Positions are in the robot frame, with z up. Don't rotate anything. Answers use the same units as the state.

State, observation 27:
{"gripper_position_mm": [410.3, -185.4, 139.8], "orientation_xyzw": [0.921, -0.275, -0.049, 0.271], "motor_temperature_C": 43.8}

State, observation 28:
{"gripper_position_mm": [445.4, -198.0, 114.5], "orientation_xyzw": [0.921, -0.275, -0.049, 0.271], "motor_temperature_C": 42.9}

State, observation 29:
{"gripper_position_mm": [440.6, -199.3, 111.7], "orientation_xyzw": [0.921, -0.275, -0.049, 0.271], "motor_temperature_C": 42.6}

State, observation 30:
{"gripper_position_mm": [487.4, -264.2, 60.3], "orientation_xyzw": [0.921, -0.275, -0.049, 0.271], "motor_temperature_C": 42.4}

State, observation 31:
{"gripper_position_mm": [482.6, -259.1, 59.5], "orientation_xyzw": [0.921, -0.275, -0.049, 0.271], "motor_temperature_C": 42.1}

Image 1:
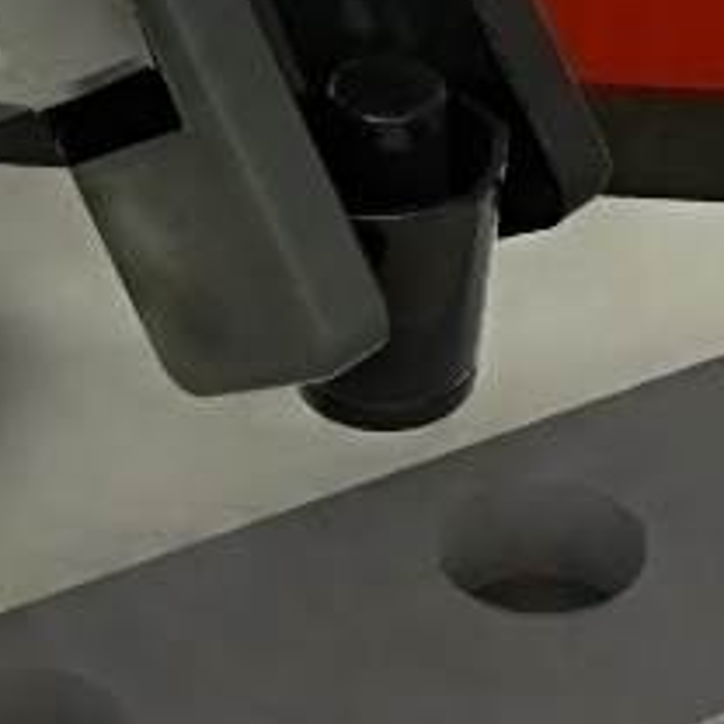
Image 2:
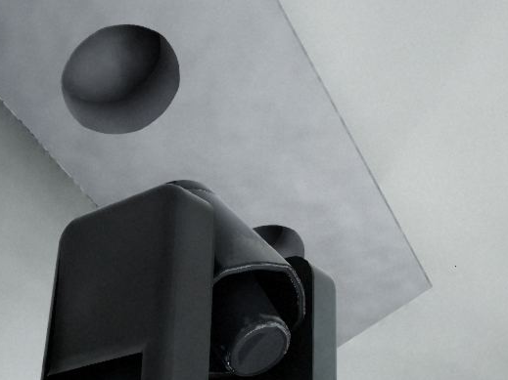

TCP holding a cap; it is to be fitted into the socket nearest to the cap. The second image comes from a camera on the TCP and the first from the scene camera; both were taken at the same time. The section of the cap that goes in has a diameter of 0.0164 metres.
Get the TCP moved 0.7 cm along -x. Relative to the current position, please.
[-7.0, 0.0, 0.0]
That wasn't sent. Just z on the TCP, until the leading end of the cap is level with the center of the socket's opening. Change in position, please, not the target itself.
[0.0, 0.0, -19.2]
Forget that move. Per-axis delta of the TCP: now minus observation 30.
[-4.8, 5.1, -0.8]
